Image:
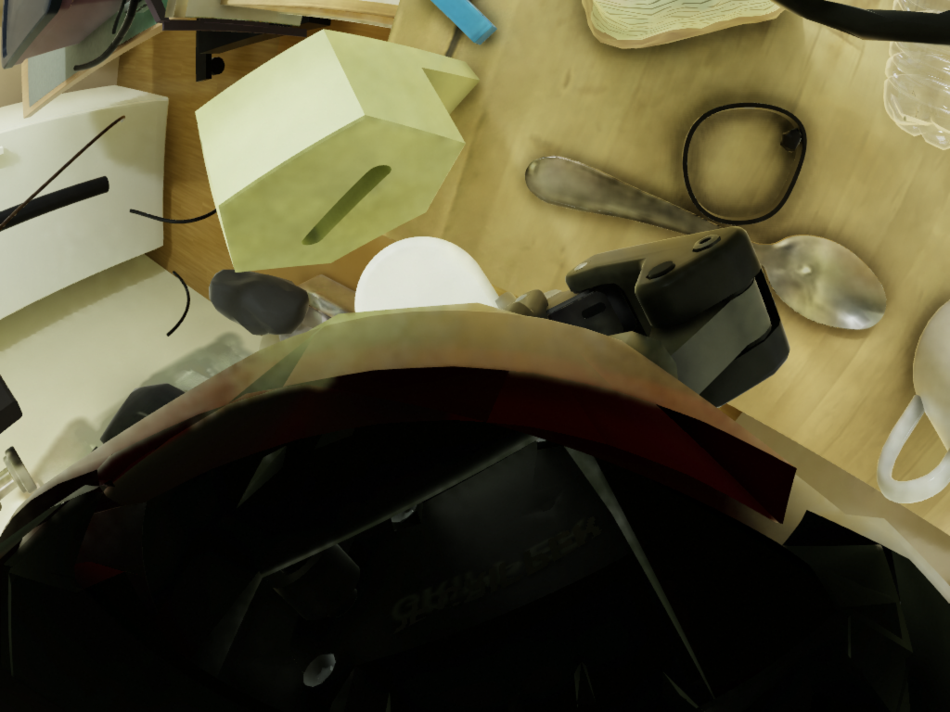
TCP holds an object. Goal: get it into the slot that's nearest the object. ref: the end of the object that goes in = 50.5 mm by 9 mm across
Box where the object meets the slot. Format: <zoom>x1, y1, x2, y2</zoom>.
<zoom>240, 100, 520, 380</zoom>
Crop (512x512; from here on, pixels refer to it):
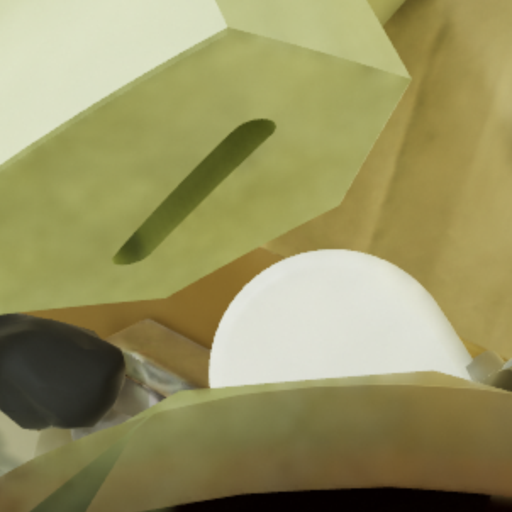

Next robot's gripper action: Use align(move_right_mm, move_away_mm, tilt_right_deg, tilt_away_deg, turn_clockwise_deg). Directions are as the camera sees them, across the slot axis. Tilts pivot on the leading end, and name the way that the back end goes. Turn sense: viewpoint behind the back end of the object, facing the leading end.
align(-8.1, -1.5, -9, -13, -29)
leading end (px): (263, 271)
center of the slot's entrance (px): (186, 197)
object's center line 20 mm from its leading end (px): (318, 354)
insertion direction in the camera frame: [-0.43, -0.90, 0.05]
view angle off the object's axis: 83°
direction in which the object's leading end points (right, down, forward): [-0.54, -0.82, -0.18]
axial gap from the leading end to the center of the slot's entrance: 21.5 mm
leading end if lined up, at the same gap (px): (224, 286)
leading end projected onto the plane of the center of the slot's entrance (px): (224, 183)
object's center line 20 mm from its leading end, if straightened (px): (303, 359)
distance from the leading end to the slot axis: 8.3 mm
